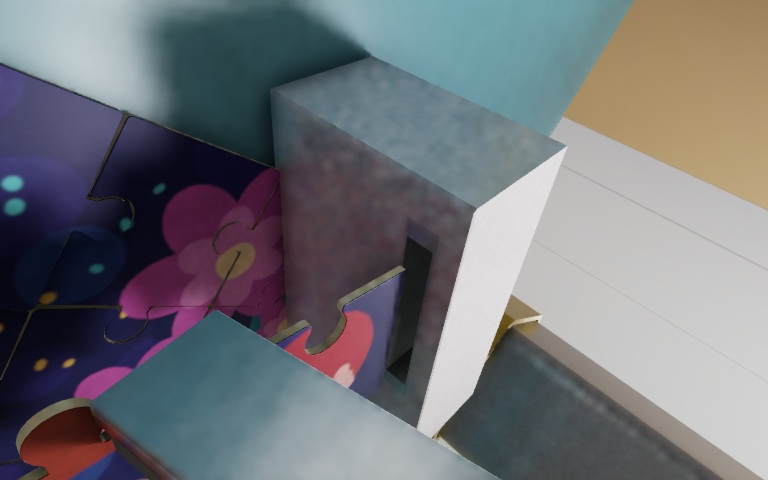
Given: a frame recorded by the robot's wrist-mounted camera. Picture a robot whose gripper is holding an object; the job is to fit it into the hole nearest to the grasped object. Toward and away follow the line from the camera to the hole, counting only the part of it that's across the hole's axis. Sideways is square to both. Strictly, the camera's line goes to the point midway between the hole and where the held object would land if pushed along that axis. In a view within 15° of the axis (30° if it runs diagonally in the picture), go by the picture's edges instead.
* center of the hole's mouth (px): x=406, y=320
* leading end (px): x=390, y=332
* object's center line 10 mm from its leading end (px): x=360, y=352
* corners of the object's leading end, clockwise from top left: x=401, y=264, x=407, y=269, x=381, y=386, x=376, y=381
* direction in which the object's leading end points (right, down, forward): [0.73, -0.37, 0.58]
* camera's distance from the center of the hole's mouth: 12.4 cm
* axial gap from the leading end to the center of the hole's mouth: 3.6 mm
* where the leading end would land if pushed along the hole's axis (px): x=400, y=324
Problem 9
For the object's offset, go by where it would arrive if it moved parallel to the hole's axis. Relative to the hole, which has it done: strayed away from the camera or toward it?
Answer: away
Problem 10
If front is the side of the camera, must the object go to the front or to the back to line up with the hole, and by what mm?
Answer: To the front, 3.6 mm.
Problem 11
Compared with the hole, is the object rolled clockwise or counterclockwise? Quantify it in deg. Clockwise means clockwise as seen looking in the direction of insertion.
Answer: clockwise, 1 degree
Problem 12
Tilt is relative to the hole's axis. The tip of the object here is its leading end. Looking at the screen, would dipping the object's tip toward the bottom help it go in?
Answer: No
